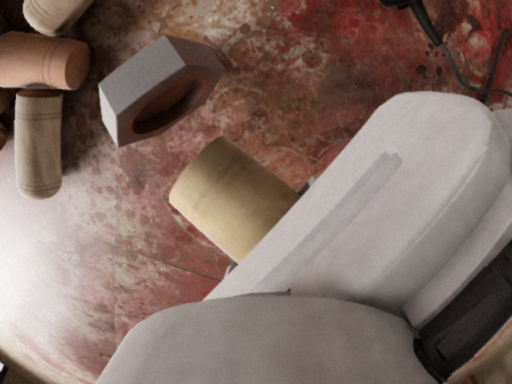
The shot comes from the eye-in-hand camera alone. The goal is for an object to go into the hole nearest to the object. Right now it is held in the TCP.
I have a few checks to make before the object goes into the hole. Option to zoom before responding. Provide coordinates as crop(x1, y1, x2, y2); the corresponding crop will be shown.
crop(30, 10, 330, 310)
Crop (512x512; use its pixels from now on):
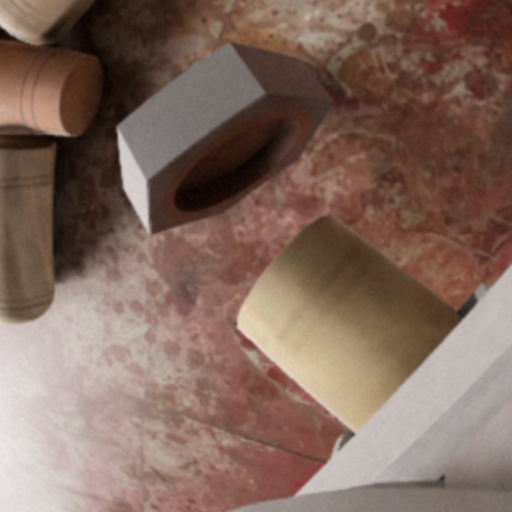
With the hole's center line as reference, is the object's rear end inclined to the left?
No
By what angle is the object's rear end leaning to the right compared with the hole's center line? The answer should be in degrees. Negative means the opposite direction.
16
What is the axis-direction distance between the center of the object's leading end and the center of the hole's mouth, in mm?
45.7 mm
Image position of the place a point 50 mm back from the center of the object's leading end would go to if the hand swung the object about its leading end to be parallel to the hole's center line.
(358, 377)
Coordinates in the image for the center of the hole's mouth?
(238, 167)
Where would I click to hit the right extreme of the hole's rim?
(300, 128)
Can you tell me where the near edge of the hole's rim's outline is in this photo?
(223, 141)
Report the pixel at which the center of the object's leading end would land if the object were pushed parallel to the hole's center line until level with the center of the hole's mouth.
(223, 177)
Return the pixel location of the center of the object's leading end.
(284, 271)
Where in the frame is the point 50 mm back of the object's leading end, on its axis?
(384, 355)
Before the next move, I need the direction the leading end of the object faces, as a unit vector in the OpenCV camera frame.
[-0.77, -0.64, -0.05]
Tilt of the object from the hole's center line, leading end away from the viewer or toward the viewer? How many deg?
Away, 5°
